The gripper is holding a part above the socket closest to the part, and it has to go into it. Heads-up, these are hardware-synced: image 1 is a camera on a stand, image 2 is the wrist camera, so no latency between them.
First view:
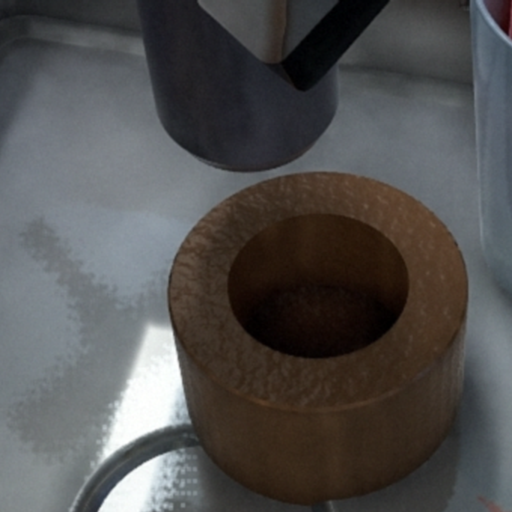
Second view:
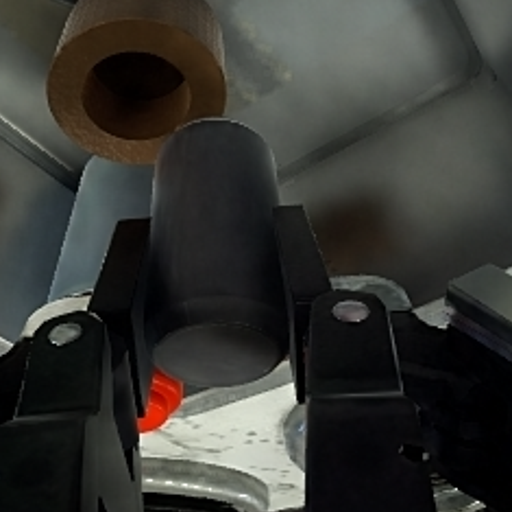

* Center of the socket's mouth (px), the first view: (318, 283)
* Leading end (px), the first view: (249, 112)
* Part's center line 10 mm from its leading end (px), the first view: (244, 67)
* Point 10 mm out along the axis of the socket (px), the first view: (316, 244)
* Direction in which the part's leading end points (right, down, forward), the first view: [-0.02, 0.54, 0.84]
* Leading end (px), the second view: (215, 157)
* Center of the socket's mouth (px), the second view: (135, 98)
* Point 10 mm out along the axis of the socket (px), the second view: (132, 121)
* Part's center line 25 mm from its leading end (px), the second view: (216, 234)
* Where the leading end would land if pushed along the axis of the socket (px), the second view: (212, 107)
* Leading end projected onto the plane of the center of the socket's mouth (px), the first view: (258, 197)

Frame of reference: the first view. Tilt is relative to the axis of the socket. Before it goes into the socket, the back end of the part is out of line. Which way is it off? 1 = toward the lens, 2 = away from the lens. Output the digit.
1

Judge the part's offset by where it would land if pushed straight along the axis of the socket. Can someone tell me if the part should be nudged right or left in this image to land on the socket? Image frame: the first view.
It should be nudged right.

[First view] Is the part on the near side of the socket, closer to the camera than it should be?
No

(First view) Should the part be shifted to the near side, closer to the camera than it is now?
Yes

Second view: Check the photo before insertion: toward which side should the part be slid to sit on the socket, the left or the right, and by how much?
The left, 20 mm

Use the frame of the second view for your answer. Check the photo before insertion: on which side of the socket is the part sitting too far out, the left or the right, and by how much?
The right, 20 mm
